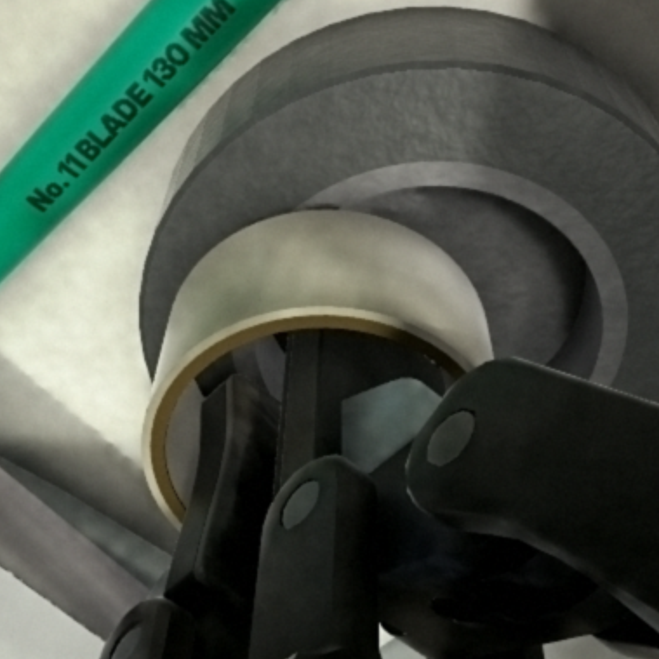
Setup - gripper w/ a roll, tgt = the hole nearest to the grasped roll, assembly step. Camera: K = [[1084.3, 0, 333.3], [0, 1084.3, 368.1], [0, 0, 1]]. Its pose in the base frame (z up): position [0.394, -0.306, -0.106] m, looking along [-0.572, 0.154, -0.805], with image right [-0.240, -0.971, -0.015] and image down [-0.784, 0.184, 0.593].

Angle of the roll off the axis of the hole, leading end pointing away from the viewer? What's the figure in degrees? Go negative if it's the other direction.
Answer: 1
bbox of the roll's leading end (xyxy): [167, 209, 488, 474]
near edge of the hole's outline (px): (428, 185)
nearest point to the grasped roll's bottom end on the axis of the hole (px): (428, 351)
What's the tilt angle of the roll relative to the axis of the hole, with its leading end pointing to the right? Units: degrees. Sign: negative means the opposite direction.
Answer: 0
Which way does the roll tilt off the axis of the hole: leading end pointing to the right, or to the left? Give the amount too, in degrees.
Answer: 0°
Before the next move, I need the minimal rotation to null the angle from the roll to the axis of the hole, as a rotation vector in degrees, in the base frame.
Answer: [0, -1, 0]
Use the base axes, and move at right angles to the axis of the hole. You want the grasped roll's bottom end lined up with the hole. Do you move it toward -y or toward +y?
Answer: -y
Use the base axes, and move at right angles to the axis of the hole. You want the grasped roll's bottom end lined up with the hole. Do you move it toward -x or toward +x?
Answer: -x
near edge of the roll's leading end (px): (318, 209)
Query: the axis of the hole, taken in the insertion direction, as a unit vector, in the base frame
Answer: [0.00, 0.00, -1.00]
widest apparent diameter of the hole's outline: 349 px
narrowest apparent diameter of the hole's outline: 284 px
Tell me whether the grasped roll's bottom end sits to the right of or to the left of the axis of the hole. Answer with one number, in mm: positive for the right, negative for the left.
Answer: -14
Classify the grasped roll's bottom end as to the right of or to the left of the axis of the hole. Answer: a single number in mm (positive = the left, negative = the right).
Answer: 14
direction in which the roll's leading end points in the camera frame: [0.01, -0.58, 0.81]
